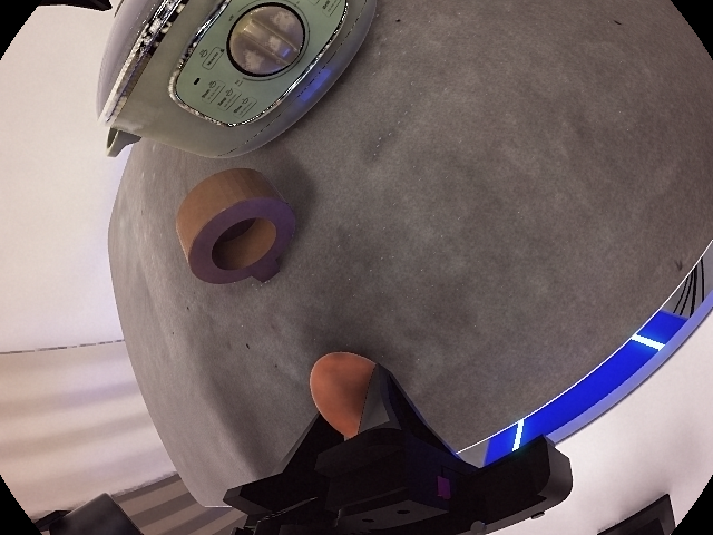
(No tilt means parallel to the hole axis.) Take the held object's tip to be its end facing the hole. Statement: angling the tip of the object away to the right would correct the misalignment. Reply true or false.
true

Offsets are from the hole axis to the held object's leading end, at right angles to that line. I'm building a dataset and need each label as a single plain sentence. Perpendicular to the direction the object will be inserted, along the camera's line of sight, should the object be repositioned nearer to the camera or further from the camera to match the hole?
It should be repositioned nearer to the camera.
